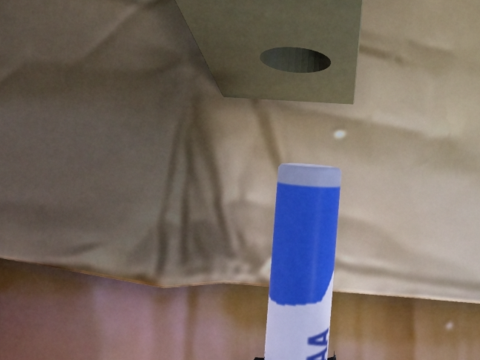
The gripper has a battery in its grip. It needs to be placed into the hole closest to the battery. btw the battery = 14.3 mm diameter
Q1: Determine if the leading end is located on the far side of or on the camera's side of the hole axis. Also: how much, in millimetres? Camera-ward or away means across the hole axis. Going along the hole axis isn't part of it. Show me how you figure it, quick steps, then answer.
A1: Leading end at (310, 165), hole at (295, 60)
Gap along the axis ≈ 28.7 mm
Pushed straight in, it lands at (318, 46)
Its miss has a component of 15.8 px towards the camera
Scale that way ≈ 1.5 px/mm
Offset = 15.8 / 1.5 = 10.5 mm
So: 10.5 mm to the camera's side

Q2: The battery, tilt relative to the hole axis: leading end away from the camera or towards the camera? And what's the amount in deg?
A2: 15° towards
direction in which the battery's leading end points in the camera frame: [0.08, -1.00, -0.03]
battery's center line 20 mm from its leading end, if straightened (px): (304, 253)
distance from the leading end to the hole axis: 11.8 mm
